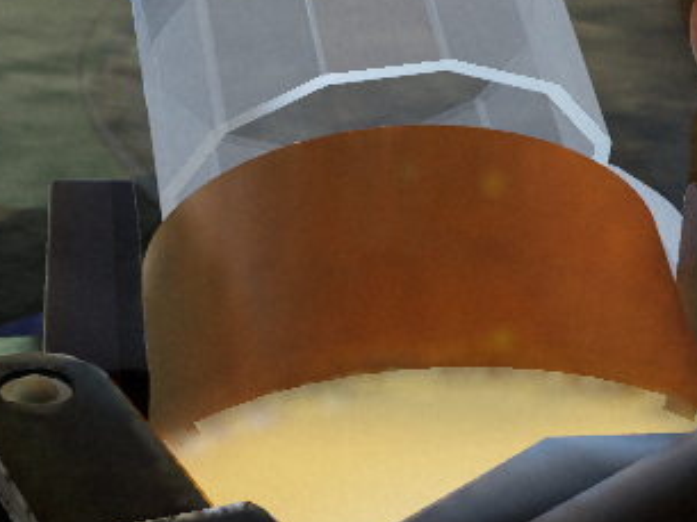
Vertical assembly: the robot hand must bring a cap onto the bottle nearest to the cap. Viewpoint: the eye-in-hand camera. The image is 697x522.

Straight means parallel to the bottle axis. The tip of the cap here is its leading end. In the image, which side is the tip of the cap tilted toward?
Right
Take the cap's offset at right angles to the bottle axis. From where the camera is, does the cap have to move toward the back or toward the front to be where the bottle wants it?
front
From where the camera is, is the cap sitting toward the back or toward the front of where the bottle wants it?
back
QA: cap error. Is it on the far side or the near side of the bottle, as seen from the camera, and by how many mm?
Far side, 2 mm
